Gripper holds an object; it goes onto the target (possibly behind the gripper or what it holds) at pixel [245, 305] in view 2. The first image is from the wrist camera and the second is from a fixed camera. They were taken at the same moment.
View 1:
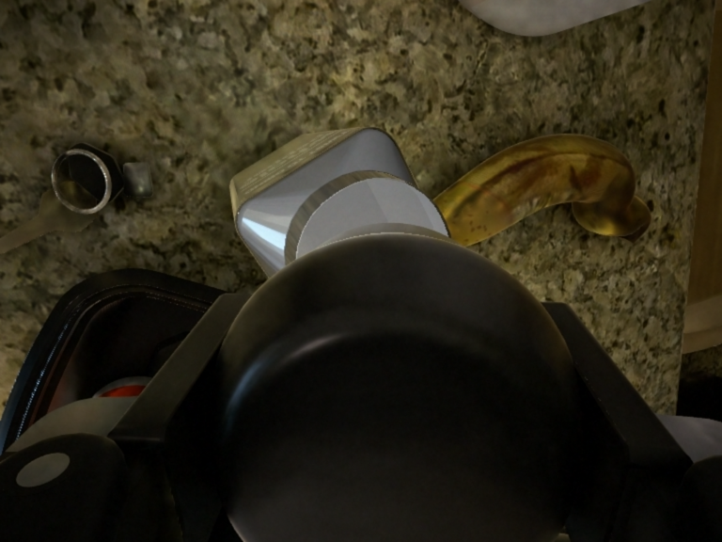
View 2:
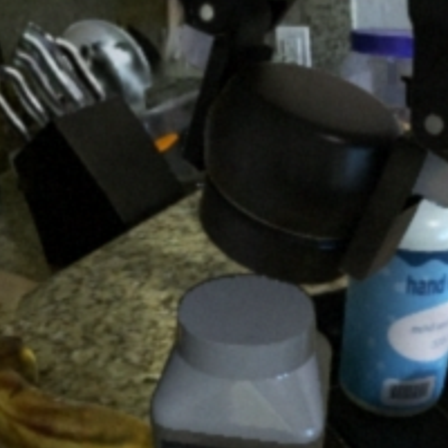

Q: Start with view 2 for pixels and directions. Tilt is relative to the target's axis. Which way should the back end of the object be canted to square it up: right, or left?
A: It should be canted left.
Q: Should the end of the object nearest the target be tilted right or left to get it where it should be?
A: right
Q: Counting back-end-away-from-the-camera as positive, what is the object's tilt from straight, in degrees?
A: -12 degrees
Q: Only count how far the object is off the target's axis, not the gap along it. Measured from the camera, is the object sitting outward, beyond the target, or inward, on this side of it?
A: Outward
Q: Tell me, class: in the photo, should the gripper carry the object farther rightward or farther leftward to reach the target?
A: It should carry it farther leftward.
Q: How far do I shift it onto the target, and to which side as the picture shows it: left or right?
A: 9.7 mm to the left
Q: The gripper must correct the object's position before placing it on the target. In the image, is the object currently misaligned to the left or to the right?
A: To the right
